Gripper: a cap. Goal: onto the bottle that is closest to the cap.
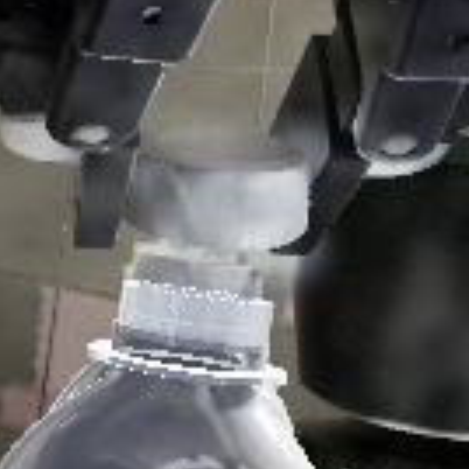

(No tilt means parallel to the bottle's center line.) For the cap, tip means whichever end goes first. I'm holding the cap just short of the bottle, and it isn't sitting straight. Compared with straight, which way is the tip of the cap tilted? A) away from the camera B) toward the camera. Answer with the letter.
A

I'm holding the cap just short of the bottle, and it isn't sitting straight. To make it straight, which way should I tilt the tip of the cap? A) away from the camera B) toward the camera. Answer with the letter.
B

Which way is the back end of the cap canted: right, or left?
It's canted left.

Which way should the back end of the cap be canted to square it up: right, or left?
It should be canted right.

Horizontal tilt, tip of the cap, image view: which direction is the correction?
Left
